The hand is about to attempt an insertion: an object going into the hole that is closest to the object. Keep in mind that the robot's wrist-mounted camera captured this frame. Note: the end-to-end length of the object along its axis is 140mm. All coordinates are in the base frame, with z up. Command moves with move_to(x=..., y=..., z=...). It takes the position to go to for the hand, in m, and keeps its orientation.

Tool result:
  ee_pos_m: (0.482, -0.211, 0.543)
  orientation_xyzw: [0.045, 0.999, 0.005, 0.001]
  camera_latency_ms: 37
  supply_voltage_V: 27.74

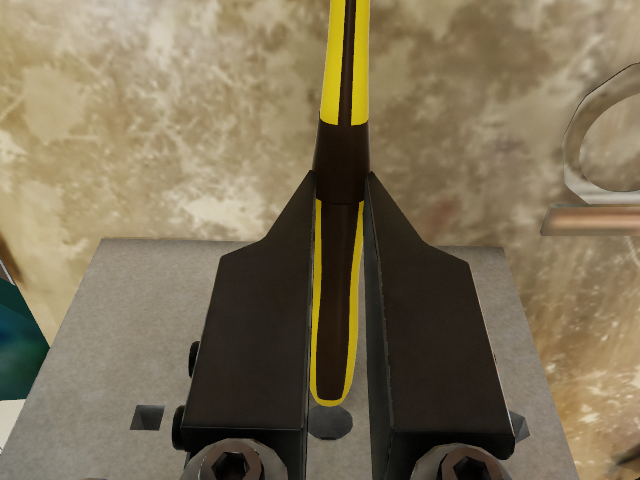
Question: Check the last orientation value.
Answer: [0.045, 0.999, 0.005, 0.001]

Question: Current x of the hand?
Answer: 0.482 m
